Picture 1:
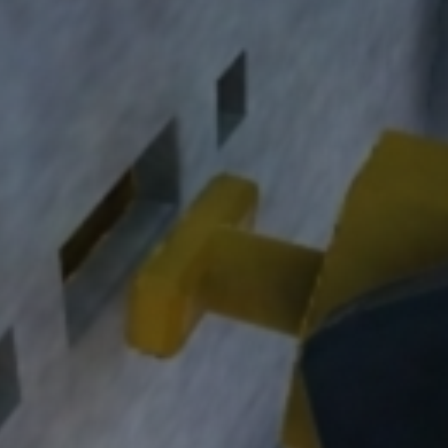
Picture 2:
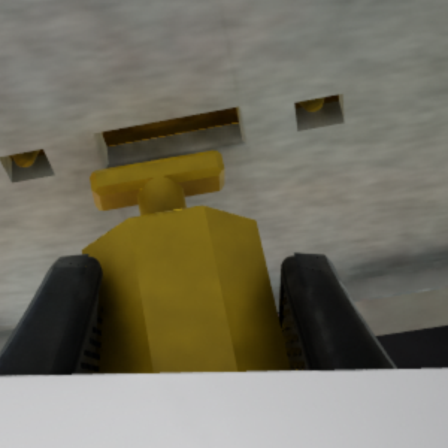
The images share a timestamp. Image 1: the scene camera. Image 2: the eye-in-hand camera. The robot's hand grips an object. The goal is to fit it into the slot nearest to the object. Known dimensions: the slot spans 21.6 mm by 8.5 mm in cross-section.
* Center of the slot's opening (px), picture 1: [126, 228]
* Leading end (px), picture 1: [168, 255]
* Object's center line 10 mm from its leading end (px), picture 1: [289, 288]
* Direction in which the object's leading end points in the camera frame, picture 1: [-0.90, -0.29, 0.32]
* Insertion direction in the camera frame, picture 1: [-0.87, -0.22, 0.43]
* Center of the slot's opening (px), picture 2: [170, 140]
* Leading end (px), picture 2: [155, 168]
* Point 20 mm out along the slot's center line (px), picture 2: [183, 250]
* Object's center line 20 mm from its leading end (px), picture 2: [177, 288]
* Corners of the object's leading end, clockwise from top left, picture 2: [87, 168], [220, 145], [220, 168], [93, 190]
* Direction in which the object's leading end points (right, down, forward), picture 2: [-0.14, -0.87, 0.47]
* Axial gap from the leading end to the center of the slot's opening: 0.49 cm
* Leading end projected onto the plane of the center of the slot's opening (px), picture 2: [152, 142]
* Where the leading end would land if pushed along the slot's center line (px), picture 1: [112, 243]
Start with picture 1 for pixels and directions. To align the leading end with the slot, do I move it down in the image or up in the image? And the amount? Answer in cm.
0.15 cm up
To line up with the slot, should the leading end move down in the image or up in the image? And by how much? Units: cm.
0.15 cm up
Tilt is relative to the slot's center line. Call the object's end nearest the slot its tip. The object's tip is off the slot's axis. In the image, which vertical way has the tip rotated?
Up
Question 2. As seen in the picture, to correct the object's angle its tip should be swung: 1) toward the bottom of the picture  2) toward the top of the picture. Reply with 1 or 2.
1
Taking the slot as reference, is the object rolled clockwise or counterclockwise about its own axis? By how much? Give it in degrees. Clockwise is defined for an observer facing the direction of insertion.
6° clockwise
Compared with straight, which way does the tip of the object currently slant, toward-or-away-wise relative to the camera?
Toward the camera
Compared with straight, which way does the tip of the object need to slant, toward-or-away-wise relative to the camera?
Away from the camera
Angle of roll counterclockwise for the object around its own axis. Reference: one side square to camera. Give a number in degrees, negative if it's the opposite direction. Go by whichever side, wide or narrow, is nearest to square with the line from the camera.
31
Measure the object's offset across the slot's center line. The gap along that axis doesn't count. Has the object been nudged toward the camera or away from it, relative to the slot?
Toward it
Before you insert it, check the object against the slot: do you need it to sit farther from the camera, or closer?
Farther
